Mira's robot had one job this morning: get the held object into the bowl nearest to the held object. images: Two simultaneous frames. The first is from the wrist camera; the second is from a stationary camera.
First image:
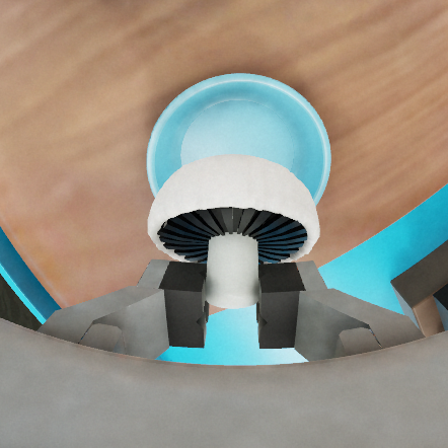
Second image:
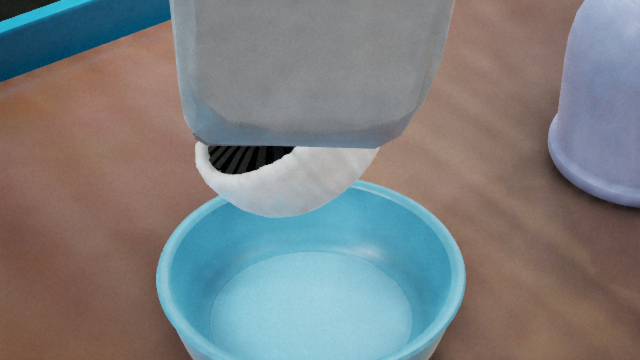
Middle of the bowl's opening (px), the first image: [240, 168]
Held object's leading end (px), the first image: [234, 188]
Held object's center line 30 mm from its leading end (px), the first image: [232, 283]
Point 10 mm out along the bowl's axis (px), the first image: [242, 177]
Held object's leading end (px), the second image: [323, 160]
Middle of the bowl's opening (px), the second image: [310, 268]
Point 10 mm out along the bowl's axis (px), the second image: [310, 236]
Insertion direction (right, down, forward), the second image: [0.00, 0.79, 0.62]
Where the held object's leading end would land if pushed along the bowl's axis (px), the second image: [323, 256]
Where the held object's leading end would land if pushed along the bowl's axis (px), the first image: [230, 160]
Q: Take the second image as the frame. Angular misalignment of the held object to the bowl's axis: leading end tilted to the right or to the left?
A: Right
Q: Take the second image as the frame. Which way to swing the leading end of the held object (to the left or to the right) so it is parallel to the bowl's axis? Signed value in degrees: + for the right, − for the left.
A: -34
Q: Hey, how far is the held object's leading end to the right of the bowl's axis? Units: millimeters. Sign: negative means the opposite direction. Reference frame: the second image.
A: 3
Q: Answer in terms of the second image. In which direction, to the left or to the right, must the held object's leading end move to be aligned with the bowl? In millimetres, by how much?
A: Left, 3 mm
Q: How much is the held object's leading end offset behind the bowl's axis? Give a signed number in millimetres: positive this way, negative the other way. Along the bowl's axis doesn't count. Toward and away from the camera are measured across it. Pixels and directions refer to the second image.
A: 4
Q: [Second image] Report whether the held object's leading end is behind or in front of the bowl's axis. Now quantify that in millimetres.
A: Behind, 4 mm
